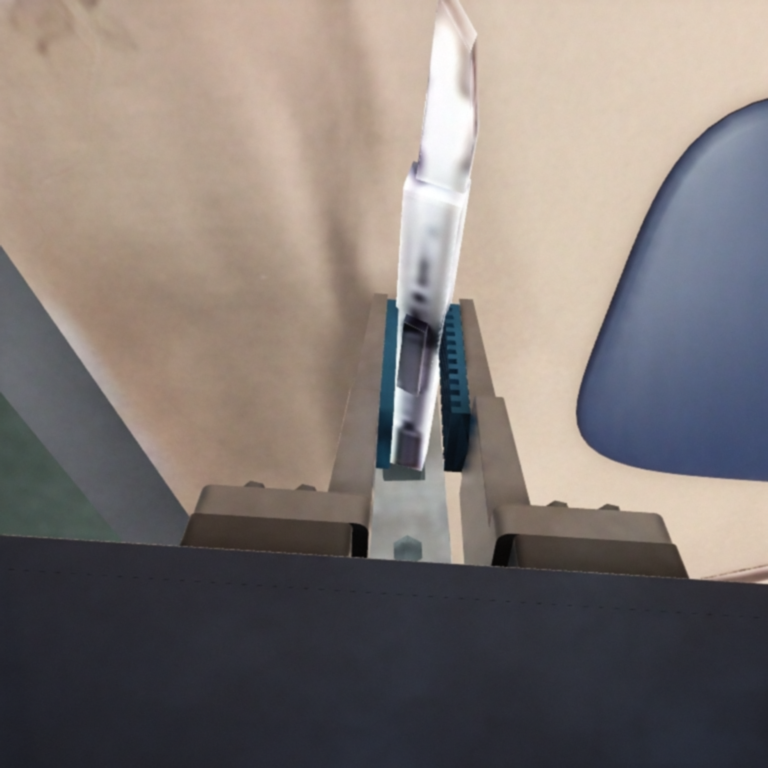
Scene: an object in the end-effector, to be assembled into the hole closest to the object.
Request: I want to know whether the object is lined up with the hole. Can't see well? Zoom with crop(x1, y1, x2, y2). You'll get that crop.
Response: crop(340, 360, 490, 510)
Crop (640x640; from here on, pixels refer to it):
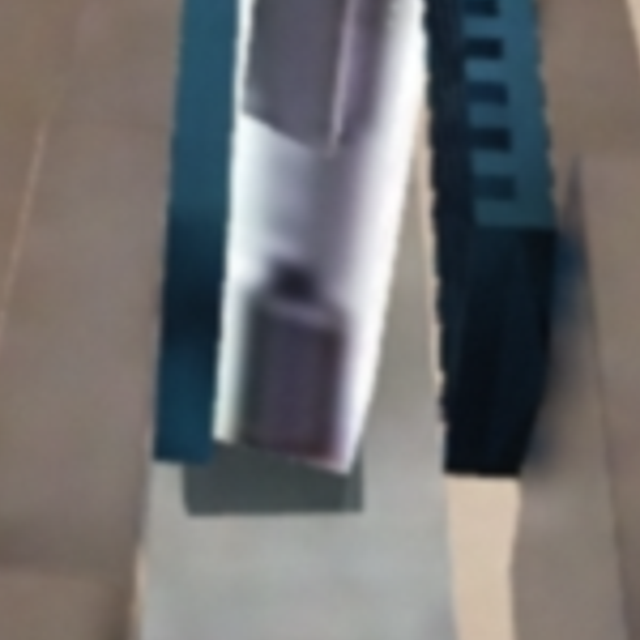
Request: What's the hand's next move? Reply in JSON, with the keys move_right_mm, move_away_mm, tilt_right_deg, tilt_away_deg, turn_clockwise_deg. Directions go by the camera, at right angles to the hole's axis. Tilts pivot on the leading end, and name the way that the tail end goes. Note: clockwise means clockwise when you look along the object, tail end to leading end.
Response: {"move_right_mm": -0.5, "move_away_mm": -0.4, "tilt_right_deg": -1, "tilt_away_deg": 1, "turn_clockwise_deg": -17}
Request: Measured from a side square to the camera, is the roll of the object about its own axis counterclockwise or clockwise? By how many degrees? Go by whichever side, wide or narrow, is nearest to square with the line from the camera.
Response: 8 degrees clockwise
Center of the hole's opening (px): (271, 456)
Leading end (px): (282, 415)
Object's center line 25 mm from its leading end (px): (301, 264)
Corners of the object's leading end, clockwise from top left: (219, 350), (371, 391), (346, 481), (191, 439)
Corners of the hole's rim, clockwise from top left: (179, 401), (357, 398), (365, 513), (183, 516)
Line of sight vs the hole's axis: 28 degrees
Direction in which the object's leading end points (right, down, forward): [-0.03, 0.55, 0.83]
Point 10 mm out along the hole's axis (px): (276, 400)
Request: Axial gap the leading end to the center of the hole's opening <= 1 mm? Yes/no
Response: No
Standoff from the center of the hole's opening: 7 mm
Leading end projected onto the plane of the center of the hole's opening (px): (278, 452)
